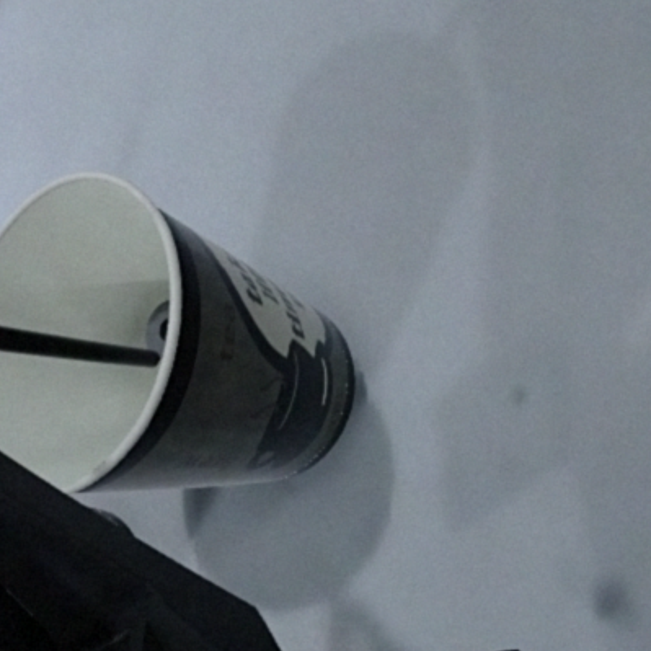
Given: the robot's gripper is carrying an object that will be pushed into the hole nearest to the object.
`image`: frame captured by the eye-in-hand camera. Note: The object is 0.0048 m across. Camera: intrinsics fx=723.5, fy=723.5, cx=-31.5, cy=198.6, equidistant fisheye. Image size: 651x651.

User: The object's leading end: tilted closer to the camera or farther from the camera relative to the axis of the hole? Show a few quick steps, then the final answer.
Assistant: If it were straight, the object would be seen about 45° from end-on
It's seen about 25° from end-on
Its back end leans 45 - 25 = 20° closer to the camera, so its leading end points farther from the camera
=> Farther

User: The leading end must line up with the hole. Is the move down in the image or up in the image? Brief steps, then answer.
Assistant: Leading end at (151, 359), hole at (167, 329)
Gap along the axis ≈ 3.9 mm
Pushed straight in, it lands at (161, 361)
Its miss has a component of 32.6 px down in the image
Scale that way ≈ 3.83 px/mm
Offset = 32.6 / 3.83 = 8.5 mm
=> Up

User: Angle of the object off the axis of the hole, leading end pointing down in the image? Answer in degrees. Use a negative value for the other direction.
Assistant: -2
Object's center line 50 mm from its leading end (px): (45, 345)
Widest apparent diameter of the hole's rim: 24 px
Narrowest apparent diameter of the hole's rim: 16 px
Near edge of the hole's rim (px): (175, 331)
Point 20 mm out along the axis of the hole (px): (113, 313)
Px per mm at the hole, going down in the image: 3.8
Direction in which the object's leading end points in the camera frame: [0.63, 0.24, 0.74]
